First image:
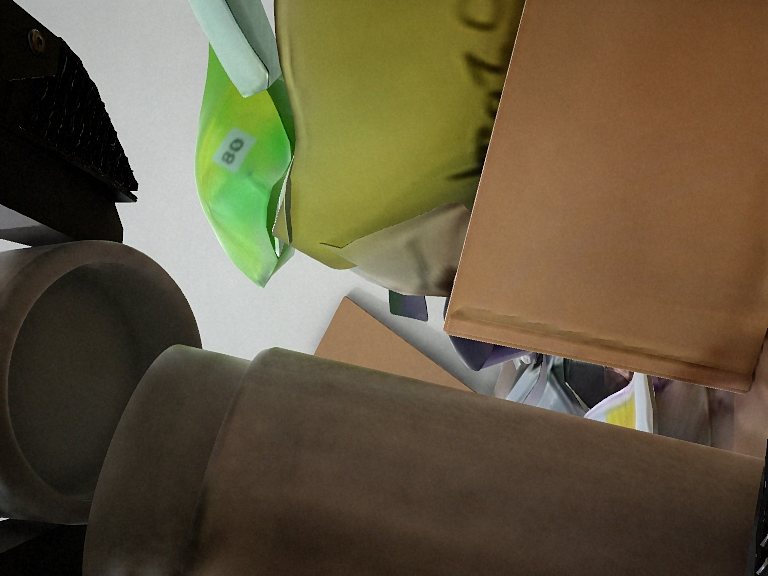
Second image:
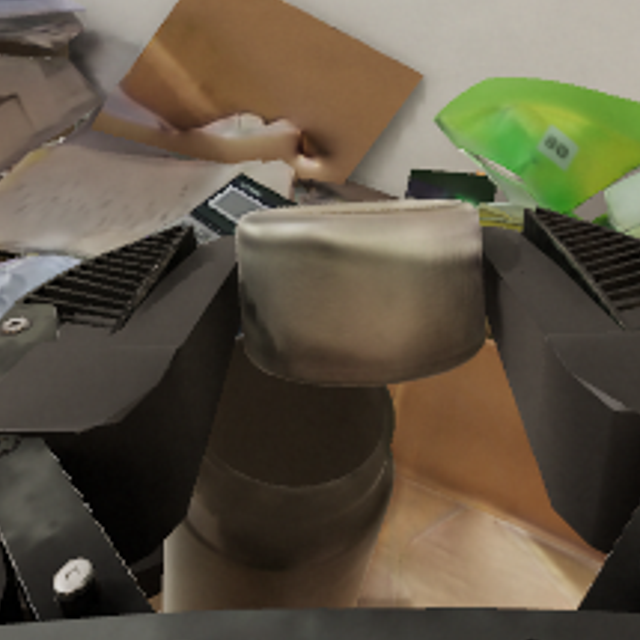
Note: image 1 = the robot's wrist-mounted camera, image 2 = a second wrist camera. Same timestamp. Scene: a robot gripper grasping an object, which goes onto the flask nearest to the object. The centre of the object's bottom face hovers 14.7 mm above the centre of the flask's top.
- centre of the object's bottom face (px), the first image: [115, 378]
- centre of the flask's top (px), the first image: [146, 473]
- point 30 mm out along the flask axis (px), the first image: [7, 440]
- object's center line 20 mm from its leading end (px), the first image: [52, 378]
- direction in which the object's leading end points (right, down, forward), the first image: [0.90, -0.06, -0.43]
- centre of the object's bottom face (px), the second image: [364, 342]
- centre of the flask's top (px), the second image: [292, 400]
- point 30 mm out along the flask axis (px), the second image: [306, 308]
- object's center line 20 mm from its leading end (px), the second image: [360, 266]
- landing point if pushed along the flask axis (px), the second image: [355, 383]
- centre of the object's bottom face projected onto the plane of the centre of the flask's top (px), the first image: [179, 392]

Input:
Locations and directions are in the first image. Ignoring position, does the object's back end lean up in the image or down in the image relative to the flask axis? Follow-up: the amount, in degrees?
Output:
8 deg down

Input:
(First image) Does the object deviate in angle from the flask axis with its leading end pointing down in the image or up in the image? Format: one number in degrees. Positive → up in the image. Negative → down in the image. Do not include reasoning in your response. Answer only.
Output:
8

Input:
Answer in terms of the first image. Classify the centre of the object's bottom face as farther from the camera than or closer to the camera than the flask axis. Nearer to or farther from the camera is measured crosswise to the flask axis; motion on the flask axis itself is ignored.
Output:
farther

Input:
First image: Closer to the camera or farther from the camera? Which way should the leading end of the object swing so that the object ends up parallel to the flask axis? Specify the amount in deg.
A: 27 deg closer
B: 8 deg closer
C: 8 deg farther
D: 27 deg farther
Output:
D

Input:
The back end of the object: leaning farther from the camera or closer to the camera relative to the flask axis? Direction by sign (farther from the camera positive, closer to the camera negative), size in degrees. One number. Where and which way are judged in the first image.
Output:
27
